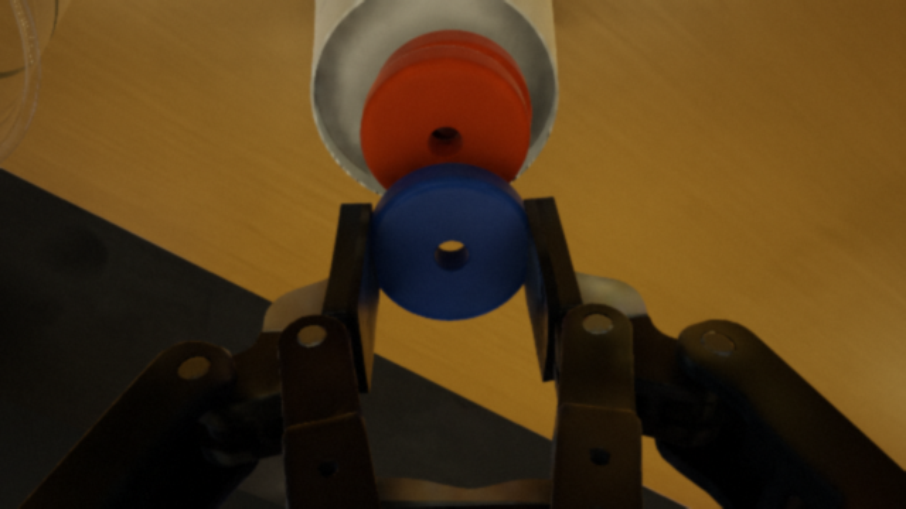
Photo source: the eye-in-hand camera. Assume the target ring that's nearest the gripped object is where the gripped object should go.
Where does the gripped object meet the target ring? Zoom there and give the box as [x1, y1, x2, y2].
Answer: [310, 0, 770, 460]
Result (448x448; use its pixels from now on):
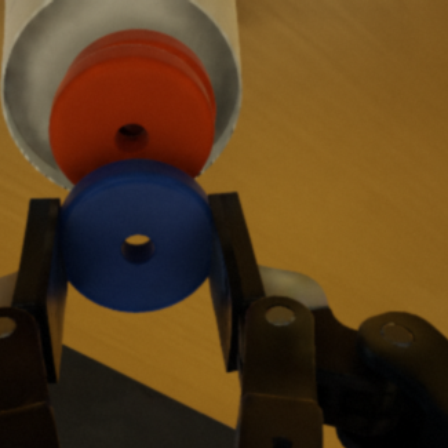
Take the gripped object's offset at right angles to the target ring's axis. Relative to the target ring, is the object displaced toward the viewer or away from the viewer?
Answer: Away from the viewer
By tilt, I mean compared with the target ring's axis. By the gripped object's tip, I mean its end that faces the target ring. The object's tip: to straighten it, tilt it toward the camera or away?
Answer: Toward, by 5.9°.
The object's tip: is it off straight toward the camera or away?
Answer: Away, by 5.9°.
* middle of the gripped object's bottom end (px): [136, 228]
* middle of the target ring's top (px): [132, 139]
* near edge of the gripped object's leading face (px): [133, 156]
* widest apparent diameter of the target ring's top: 165 px
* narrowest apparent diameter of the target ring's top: 146 px
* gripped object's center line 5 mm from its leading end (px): [137, 238]
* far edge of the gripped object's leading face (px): [139, 291]
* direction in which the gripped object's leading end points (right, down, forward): [-0.03, -0.53, 0.85]
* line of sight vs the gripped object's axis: 30.2°
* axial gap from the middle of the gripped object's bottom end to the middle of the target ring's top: 4.2 mm
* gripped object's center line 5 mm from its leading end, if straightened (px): [137, 240]
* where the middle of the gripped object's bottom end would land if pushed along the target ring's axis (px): [136, 217]
